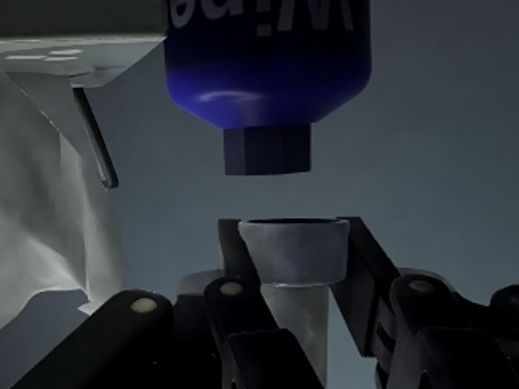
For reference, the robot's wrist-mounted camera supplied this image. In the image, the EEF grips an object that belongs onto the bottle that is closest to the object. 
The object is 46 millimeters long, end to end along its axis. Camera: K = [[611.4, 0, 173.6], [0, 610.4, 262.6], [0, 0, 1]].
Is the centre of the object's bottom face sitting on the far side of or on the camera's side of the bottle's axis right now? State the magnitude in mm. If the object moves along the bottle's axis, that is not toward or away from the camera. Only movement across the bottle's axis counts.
Can't tell exactly from this view: somewhere between 15 mm to the camera's side and 9 mm to the far side. A closer look or another angle would help.
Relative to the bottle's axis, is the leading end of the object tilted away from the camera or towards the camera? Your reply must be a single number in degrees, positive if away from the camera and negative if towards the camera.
5
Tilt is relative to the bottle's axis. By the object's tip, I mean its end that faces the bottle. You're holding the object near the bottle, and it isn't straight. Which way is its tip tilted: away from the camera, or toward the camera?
away
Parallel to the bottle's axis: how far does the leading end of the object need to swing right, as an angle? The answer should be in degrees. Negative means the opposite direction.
-1
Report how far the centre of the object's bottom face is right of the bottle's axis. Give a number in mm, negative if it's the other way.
6
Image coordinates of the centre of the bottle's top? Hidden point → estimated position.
[268, 172]
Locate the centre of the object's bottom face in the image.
[293, 220]
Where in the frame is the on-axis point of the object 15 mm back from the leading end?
[292, 277]
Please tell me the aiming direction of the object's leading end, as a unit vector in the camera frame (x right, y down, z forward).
[-0.02, -0.99, -0.12]
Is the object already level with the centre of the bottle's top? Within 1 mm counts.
No
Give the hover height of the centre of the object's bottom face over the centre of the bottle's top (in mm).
13
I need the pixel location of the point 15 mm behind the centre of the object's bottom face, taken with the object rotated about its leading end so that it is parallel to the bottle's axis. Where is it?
[294, 276]
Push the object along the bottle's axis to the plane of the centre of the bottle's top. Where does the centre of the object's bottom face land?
[292, 170]
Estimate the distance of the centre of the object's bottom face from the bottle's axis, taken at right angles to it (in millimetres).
6
